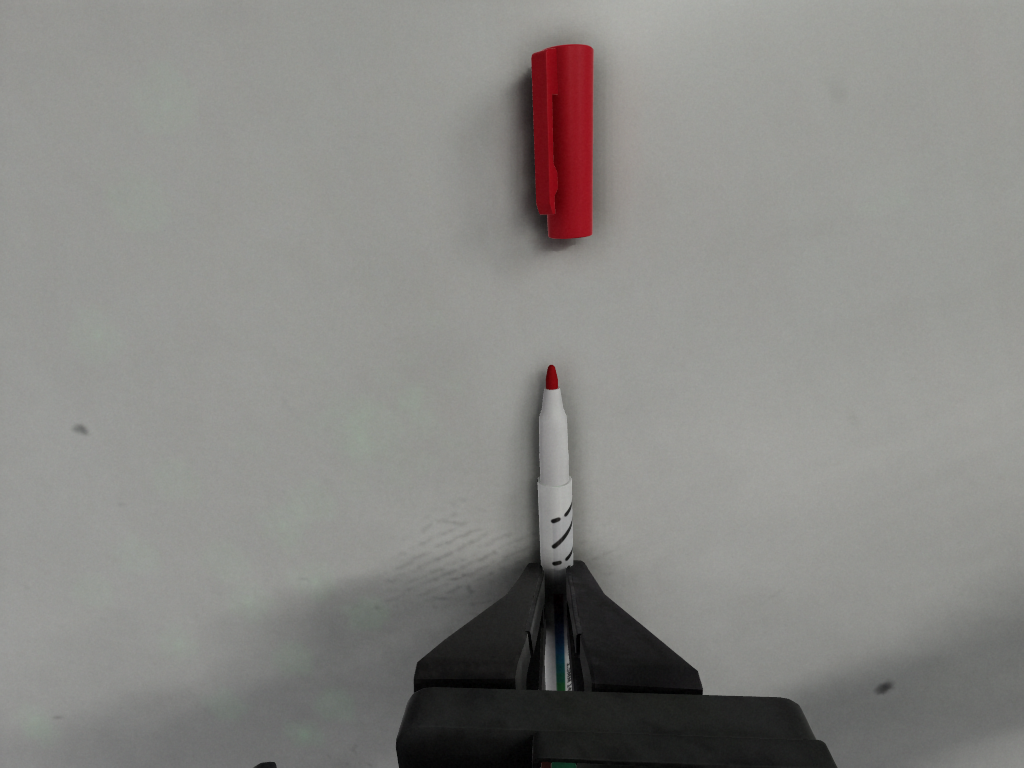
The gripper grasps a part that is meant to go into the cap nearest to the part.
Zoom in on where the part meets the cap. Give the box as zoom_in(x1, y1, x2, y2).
zoom_in(360, 180, 690, 510)
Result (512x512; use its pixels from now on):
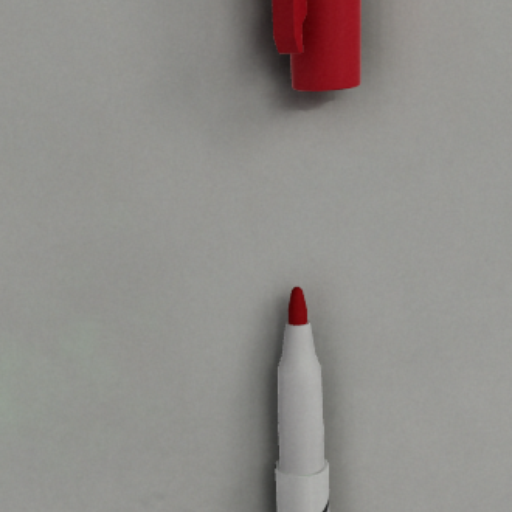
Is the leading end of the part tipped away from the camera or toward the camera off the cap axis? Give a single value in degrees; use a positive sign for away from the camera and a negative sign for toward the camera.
2
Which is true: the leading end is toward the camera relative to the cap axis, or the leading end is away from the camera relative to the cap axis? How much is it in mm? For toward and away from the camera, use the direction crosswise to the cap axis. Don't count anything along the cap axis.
Unclear from this view: probably between 5 mm toward and 5 mm away. I'd look again from closer, or from another side.
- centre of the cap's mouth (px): [326, 87]
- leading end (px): [296, 286]
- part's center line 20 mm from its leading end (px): [299, 390]
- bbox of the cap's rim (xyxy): [296, 83, 356, 90]
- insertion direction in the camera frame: [-0.07, -0.93, -0.35]
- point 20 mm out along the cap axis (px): [329, 210]
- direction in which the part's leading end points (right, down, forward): [-0.05, -0.95, -0.32]
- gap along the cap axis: 34 mm
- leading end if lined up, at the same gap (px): [331, 290]
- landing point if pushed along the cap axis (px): [288, 87]
